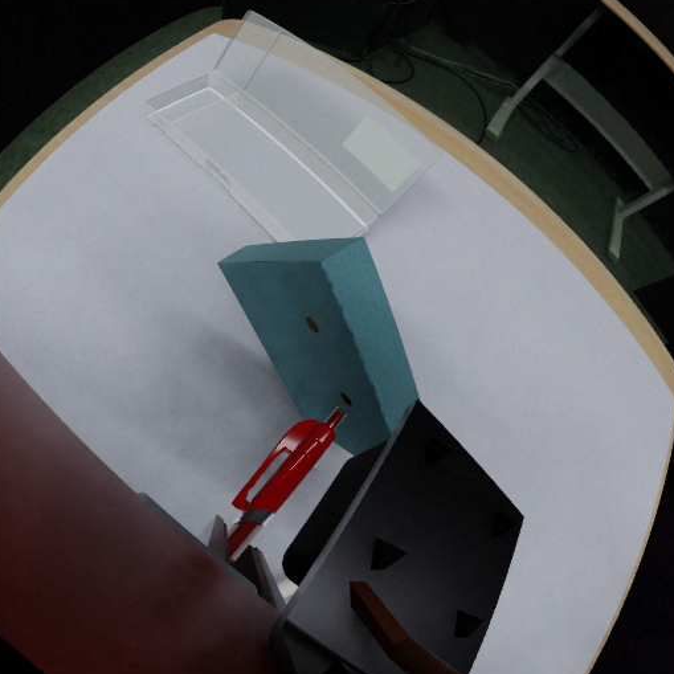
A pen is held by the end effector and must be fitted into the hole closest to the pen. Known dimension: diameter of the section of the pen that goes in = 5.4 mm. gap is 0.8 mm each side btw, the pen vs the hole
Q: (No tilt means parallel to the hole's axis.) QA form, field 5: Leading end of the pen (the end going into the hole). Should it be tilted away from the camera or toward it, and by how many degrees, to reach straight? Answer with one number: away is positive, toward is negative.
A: -7°
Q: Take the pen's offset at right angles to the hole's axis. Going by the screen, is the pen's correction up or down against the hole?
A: The correction is up on the screen.
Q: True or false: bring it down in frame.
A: False
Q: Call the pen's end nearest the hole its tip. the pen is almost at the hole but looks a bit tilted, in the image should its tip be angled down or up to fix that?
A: its tip should be angled down.
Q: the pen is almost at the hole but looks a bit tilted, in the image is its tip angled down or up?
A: its tip is angled up.
